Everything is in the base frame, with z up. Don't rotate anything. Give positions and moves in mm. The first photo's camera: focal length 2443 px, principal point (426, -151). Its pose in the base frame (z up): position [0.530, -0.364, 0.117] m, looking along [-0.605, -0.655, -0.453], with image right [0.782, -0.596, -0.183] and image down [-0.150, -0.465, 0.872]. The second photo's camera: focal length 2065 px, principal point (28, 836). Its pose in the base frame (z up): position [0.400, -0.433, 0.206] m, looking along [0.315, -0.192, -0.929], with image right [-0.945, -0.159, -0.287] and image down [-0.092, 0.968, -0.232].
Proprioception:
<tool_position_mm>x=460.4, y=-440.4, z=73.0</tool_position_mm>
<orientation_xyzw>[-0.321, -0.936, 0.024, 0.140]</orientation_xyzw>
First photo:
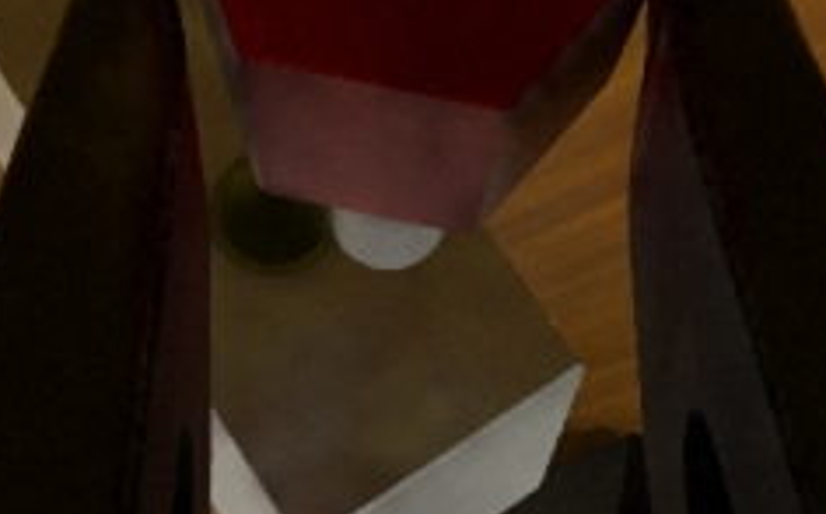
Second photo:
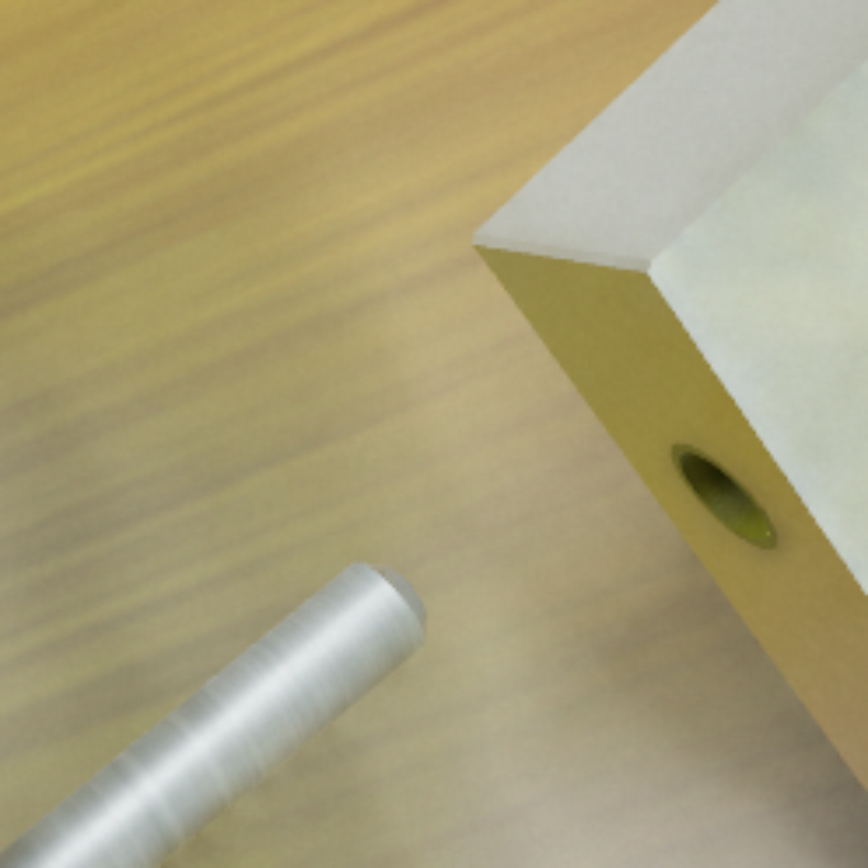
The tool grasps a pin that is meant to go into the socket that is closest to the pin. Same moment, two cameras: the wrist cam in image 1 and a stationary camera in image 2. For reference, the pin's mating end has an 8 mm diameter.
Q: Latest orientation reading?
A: [-0.321, -0.936, 0.024, 0.140]

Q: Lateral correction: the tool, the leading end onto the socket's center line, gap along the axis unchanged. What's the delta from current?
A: x=-7.2, y=6.0, z=-5.8
